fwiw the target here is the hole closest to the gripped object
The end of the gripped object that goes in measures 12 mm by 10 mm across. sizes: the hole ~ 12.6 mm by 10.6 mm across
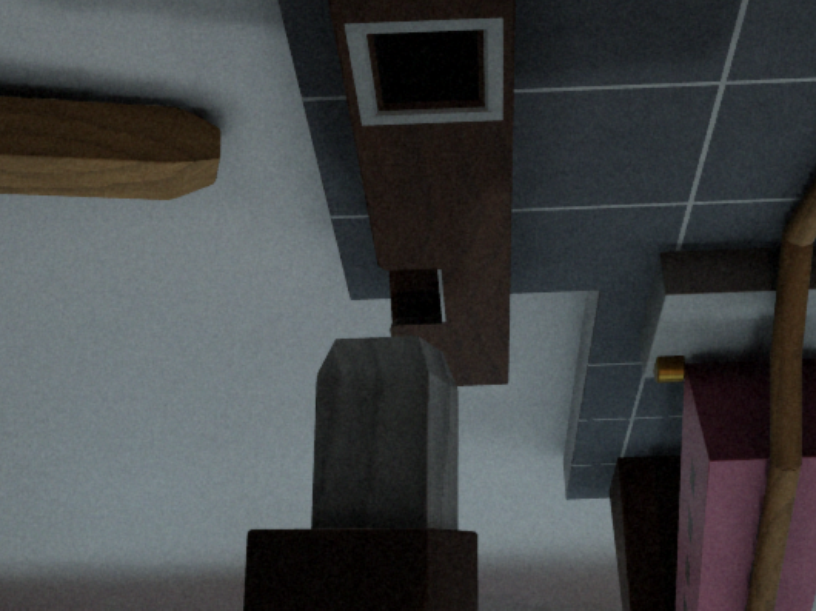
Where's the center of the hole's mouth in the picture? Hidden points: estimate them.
[428, 74]
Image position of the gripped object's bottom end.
[390, 345]
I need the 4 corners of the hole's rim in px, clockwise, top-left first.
[368, 37], [482, 33], [483, 108], [379, 112]
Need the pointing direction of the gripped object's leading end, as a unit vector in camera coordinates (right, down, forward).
[0.00, -0.95, 0.30]
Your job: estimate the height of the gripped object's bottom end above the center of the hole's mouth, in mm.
31 mm
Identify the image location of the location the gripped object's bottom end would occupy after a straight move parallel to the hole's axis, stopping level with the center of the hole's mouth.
[391, 72]
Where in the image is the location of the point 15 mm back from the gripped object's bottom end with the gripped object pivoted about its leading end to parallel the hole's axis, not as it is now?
[390, 511]
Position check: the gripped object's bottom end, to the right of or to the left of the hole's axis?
left
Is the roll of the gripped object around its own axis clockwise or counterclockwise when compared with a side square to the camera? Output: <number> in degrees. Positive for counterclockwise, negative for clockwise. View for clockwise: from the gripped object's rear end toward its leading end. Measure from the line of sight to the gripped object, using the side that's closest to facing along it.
+16
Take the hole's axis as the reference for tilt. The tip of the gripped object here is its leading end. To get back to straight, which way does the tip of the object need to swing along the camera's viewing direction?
Away from the camera
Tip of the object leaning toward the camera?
Yes
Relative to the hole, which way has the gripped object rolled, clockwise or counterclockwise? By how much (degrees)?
counterclockwise, 11 deg
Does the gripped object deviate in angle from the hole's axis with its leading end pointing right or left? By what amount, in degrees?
right, 1 deg
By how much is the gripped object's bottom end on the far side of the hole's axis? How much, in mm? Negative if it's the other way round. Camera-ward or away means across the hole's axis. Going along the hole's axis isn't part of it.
0
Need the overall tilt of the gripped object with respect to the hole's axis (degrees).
14 deg
